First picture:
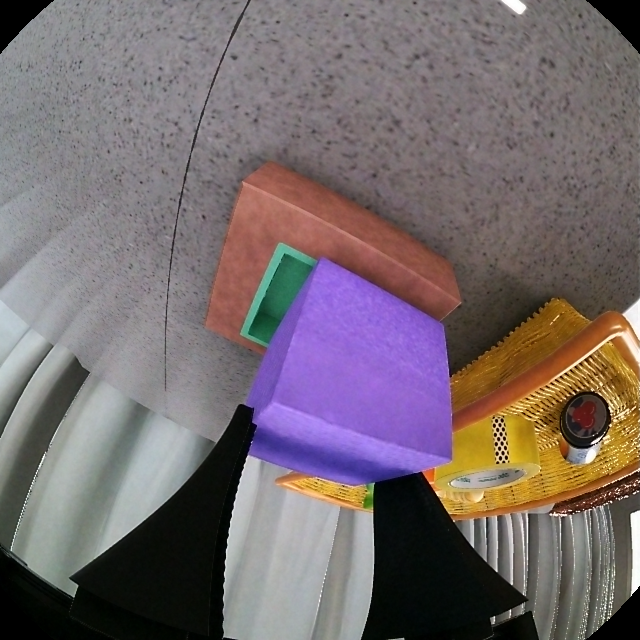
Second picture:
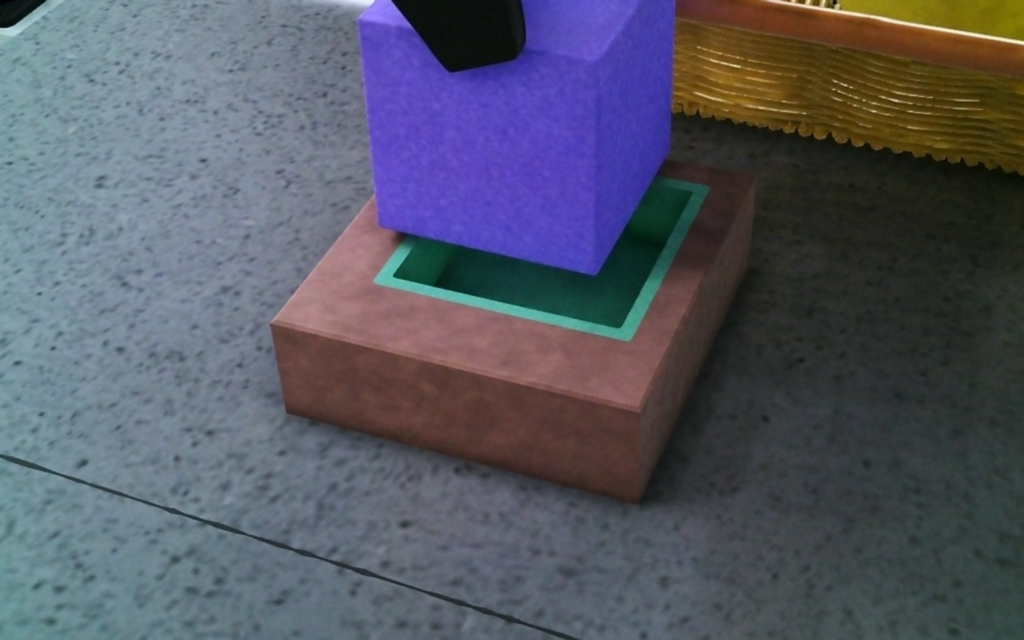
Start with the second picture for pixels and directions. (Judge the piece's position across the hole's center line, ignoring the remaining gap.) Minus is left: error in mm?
-4.5 mm

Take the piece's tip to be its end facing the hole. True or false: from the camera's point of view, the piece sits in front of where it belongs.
False
